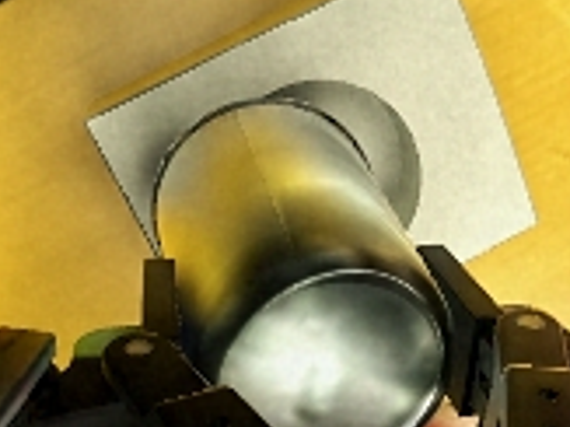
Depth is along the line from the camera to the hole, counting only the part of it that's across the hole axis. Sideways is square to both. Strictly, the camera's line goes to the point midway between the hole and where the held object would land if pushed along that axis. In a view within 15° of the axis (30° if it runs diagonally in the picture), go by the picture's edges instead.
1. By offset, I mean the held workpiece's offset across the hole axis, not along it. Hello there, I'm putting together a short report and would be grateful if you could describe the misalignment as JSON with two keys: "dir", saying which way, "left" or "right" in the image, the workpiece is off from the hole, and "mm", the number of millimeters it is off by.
{"dir": "left", "mm": 17}
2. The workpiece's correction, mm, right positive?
17 mm
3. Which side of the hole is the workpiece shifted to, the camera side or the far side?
The camera side, 12 mm.
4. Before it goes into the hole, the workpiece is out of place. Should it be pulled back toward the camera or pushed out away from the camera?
Pushed out
